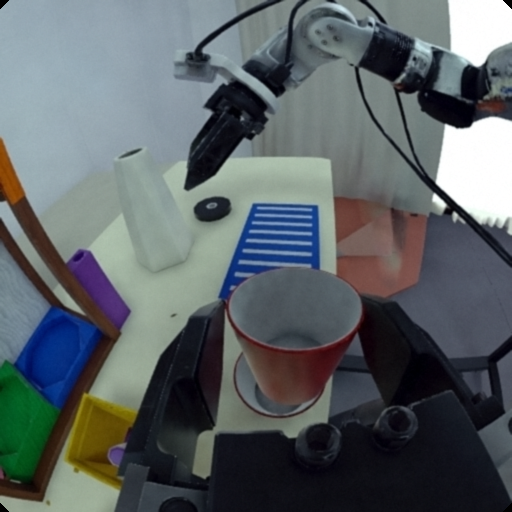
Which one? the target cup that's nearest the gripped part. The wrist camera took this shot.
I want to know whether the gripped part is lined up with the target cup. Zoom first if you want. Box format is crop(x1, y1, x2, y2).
crop(100, 240, 330, 470)
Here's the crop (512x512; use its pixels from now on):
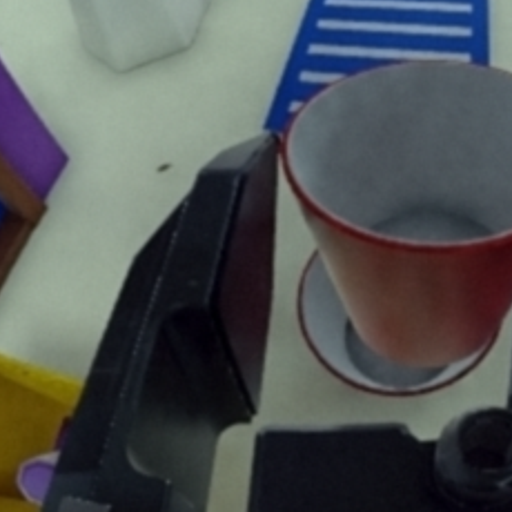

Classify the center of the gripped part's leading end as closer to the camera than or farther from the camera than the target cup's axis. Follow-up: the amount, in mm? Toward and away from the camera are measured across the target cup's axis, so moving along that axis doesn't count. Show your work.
Leading end at (426, 304), target cup at (401, 295)
Gap along the axis ≈ 11.7 mm
Pushed straight in, it lands at (425, 318)
Its miss has a component of 22.7 px closer to the camera
Scale that way ≈ 3.61 px/mm
Offset = 22.7 / 3.61 = 6.3 mm
Final answer: Closer, 6.3 mm

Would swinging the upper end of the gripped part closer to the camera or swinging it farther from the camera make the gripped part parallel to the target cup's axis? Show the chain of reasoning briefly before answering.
Leading end at (426, 304)
50 mm back along its center line: (436, 134)
If it were straight, that would be at (435, 198)
The difference has a component of 70.8 px farther from the camera
At about 5.03 px/mm, that's 70.8 / 5.03 = 14.1 mm
Its upper end leans asin(14.1 / 50) = 16° that way, so its leading end points closer to the camera
Final answer: Closer

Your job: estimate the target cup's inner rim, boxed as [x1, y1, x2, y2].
[303, 212, 498, 390]

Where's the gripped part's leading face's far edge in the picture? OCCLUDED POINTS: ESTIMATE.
(426, 248)

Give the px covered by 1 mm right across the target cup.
3.9

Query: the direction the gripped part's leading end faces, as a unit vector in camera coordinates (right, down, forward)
[0.06, 0.90, 0.44]

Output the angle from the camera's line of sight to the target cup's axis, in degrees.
20°
